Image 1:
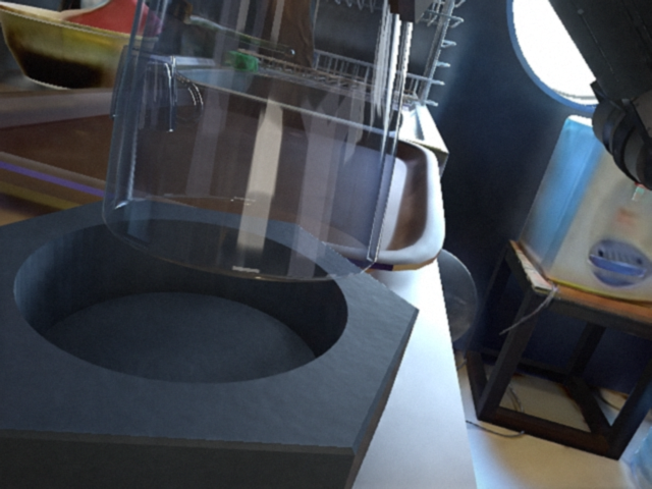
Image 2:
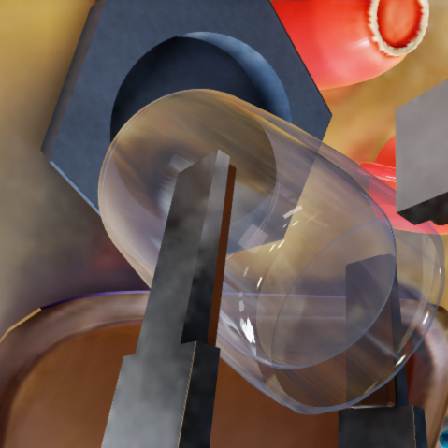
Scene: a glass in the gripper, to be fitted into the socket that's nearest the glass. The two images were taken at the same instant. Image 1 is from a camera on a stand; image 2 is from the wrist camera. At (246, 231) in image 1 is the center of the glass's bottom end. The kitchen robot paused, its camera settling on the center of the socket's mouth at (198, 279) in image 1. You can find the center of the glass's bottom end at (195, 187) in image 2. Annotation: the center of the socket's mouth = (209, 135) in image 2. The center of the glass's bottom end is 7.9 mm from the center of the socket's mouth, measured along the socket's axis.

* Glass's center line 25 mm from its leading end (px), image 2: (221, 207)
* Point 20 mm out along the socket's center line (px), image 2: (229, 140)
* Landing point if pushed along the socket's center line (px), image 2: (189, 183)
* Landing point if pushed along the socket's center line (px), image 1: (242, 255)
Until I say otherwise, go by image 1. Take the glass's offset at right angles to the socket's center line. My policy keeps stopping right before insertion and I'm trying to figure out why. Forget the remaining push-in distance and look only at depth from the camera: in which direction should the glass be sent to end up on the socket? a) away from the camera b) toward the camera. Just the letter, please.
b
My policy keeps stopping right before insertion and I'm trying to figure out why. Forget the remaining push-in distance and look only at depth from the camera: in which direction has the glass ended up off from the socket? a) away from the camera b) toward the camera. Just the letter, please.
a
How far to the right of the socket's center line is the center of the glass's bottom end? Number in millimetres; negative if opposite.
11
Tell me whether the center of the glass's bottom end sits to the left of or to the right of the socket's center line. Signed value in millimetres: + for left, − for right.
-11
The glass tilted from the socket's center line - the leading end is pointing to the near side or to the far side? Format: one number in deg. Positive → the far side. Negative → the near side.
-7
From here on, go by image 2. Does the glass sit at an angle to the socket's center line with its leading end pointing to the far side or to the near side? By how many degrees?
4 deg to the near side
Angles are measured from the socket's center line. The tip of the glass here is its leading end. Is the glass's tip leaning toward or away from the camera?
It's leaning toward the camera.
